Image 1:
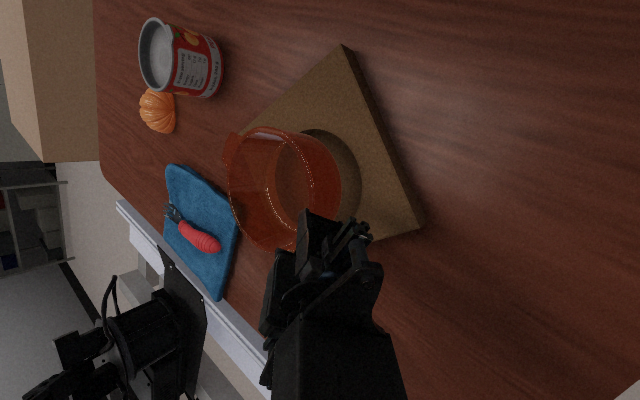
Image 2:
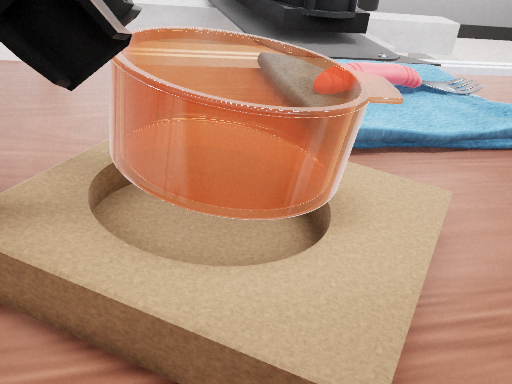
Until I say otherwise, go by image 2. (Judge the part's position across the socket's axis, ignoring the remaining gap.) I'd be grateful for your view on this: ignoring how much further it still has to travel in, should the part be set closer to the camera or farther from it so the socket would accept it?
closer

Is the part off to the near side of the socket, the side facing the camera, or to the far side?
far

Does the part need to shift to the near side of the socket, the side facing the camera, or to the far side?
near

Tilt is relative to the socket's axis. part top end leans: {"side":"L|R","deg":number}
{"side":"R","deg":3}

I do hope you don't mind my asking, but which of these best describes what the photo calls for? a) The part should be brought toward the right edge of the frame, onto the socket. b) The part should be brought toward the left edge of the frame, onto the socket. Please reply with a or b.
b

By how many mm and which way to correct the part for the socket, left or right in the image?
4 mm left

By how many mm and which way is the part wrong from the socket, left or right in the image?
4 mm right
